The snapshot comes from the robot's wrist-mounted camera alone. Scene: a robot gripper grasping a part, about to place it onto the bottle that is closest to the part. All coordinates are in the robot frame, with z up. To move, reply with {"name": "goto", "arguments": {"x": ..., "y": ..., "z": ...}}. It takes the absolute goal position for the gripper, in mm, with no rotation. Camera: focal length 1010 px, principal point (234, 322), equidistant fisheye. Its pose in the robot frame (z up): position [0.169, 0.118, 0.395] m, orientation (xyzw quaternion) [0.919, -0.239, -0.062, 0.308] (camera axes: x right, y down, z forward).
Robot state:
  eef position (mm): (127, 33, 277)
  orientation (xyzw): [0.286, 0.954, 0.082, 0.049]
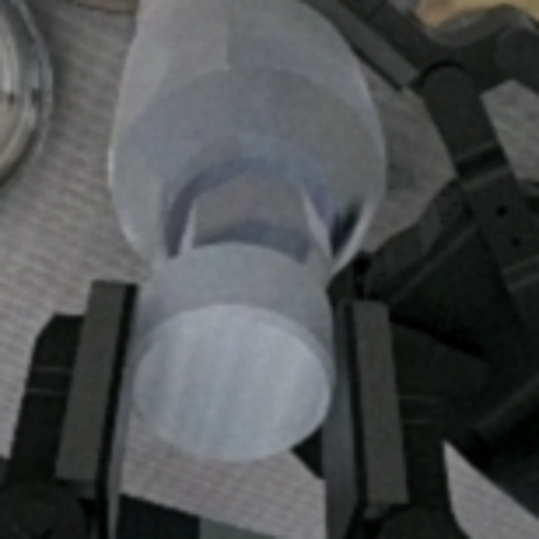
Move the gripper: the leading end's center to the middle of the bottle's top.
{"name": "goto", "arguments": {"x": 132, "y": 33, "z": 267}}
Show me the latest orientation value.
[0.286, 0.954, 0.082, 0.049]
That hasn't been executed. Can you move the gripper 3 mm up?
{"name": "goto", "arguments": {"x": 127, "y": 33, "z": 280}}
